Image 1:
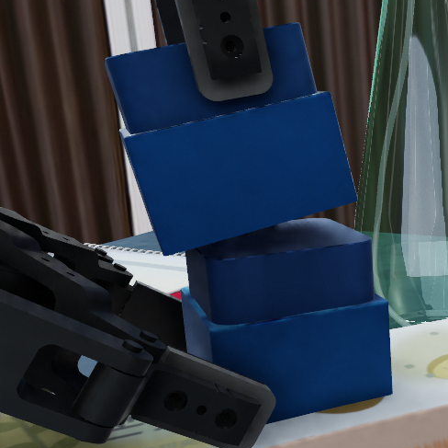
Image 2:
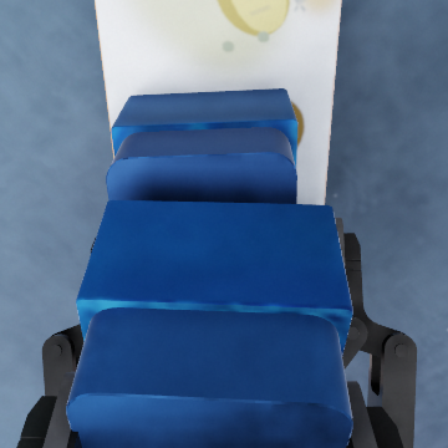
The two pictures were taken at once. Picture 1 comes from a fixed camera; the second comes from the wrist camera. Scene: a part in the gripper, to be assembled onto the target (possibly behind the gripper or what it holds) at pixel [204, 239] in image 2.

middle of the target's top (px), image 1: x=275, y=235
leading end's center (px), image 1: x=249, y=213
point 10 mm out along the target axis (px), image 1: x=273, y=209
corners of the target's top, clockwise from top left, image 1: x=178, y=231, x=325, y=216, x=379, y=240, x=208, y=261
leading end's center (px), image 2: x=217, y=282
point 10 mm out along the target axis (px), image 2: x=202, y=256
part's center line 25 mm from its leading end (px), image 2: x=214, y=347
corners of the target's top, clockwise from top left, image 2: x=101, y=158, x=298, y=150, x=295, y=311, x=125, y=313
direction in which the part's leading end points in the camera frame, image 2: [0.06, -0.61, 0.79]
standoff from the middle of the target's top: 10 mm
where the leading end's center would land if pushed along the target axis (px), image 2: x=218, y=264
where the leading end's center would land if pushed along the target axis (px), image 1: x=251, y=240
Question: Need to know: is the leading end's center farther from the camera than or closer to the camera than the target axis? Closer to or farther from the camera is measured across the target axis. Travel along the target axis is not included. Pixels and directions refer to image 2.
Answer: farther
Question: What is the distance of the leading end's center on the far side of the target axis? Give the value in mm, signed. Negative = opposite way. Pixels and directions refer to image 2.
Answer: 9
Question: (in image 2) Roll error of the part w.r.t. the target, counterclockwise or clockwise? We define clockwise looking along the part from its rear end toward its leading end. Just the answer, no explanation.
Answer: clockwise
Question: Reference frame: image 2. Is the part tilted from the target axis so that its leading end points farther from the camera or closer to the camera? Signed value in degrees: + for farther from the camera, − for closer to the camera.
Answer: -11
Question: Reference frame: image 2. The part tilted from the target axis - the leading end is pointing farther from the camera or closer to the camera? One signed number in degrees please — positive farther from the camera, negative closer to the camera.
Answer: -11
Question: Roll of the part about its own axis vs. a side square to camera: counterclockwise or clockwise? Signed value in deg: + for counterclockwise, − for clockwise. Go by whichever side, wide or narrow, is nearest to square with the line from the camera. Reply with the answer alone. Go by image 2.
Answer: 2
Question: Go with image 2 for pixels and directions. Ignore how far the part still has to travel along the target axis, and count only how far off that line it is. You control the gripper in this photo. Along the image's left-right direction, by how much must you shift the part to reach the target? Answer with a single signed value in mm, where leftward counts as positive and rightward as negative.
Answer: +5 mm
